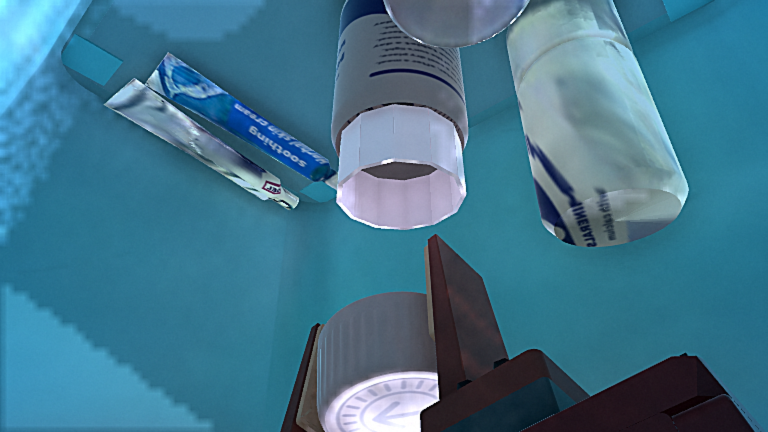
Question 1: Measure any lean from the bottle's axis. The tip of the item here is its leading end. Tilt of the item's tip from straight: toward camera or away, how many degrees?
Away, 21.0°
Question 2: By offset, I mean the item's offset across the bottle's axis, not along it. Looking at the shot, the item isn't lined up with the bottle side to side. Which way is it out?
Left
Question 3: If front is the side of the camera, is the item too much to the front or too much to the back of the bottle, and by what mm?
Too much to the back, 22.2 mm.
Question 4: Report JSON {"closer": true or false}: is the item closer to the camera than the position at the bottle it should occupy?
{"closer": false}
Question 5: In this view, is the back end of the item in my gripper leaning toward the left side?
No
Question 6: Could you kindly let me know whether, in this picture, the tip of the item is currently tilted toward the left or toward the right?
The tip is tilted toward the left.
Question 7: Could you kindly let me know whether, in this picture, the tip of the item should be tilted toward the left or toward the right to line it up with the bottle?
The tip should be tilted toward the right.
